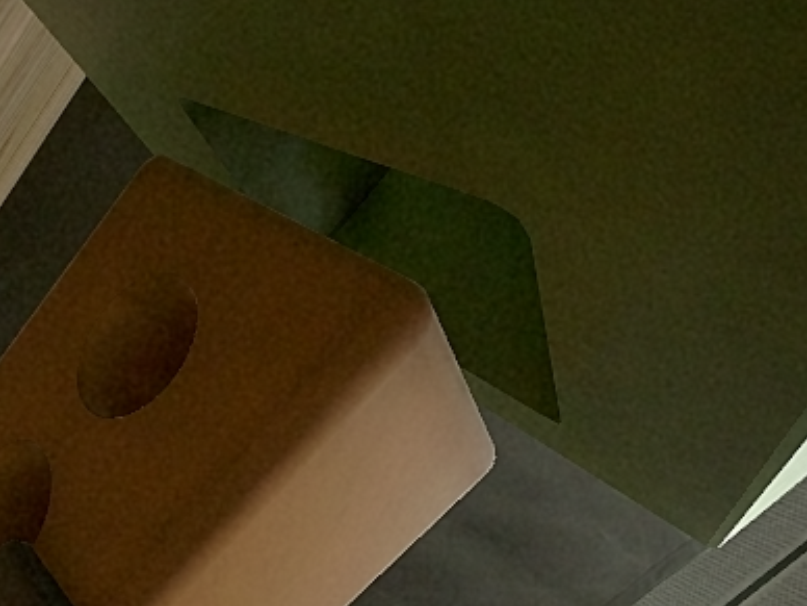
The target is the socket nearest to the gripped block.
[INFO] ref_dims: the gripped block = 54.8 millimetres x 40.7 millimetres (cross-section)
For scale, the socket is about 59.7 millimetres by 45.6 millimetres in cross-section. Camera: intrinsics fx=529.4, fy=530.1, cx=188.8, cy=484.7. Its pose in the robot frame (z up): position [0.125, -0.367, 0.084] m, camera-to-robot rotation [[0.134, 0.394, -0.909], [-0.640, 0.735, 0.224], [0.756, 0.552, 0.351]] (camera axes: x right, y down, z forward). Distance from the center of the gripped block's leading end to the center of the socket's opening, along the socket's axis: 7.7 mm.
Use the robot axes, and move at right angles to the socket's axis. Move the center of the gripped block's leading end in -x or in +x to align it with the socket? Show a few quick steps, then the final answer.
Move right ≈ 0.6 mm, along [0.33, 0.00, 0.94]
Move away from the camera ≈ 3.8 mm, along [-0.94, 0.00, 0.33]
x: 0.6 × 0.33 + 3.8 × -0.94 = -3.4 mm
Answer: -x
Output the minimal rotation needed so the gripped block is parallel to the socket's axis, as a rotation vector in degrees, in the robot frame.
[1, 0, 0]
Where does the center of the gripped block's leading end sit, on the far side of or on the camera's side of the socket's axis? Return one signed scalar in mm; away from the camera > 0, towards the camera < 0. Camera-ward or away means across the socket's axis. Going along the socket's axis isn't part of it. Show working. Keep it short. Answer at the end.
Leading end at (327, 293), socket at (363, 257)
Gap along the axis ≈ 7.7 mm
Pushed straight in, it lands at (365, 248)
Its miss has a component of 8.4 px towards the camera
Scale that way ≈ 2.17 px/mm
Offset = 8.4 / 2.17 = 3.9 mm
Answer: -3.9
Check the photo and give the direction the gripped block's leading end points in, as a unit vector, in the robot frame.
[0.00, -1.00, 0.01]
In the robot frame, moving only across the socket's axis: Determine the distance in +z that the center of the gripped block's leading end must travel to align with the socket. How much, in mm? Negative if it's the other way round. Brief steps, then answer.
Move right ≈ 0.6 mm, along [0.33, 0.00, 0.94]
Move away from the camera ≈ 3.8 mm, along [-0.94, 0.00, 0.33]
z: 0.6 × 0.94 + 3.8 × 0.33 = 1.8 mm
Answer: 1.8
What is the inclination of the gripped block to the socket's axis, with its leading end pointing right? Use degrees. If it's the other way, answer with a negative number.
1
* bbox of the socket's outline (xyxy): [171, 93, 561, 427]
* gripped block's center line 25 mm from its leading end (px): (211, 425)
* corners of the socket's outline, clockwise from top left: (171, 93), (526, 213), (561, 427), (303, 273)
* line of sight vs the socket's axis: 75°
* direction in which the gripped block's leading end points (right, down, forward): [0.65, -0.73, -0.22]
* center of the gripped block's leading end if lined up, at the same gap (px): (326, 300)
